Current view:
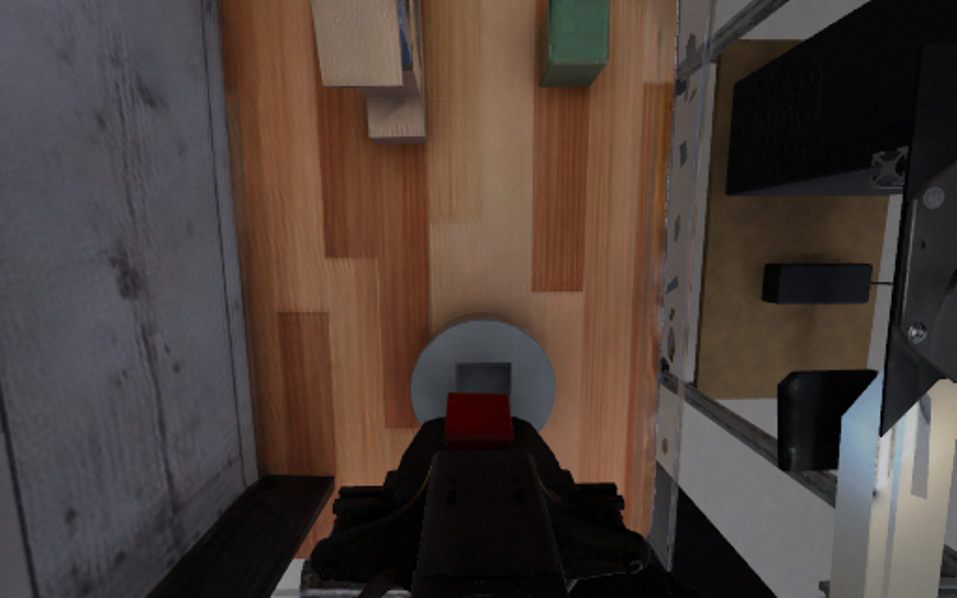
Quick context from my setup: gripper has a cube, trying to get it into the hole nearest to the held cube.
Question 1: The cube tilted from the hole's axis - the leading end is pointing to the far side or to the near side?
Near side
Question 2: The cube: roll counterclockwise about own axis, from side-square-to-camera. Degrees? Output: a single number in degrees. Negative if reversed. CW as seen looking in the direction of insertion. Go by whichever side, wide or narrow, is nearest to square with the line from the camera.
-3.0
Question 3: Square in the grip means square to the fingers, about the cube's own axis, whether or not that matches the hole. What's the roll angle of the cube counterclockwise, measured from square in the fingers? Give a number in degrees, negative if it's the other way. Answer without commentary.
-1.7
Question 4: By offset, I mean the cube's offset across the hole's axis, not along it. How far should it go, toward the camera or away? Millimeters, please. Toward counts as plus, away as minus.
+1.6 mm
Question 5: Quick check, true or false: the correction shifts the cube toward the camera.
True
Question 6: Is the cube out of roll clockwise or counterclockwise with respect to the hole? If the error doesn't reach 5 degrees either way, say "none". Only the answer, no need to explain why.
none
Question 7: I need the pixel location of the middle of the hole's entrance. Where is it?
[483, 391]
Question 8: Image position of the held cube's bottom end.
[476, 416]
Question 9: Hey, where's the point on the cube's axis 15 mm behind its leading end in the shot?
[477, 439]
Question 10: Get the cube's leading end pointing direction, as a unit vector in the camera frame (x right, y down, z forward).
[-0.01, -0.43, 0.90]
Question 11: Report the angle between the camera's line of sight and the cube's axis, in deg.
42.3
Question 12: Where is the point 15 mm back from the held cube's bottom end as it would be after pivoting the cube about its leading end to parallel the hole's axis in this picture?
[477, 430]
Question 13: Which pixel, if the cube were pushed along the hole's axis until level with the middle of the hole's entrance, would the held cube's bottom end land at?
[475, 394]
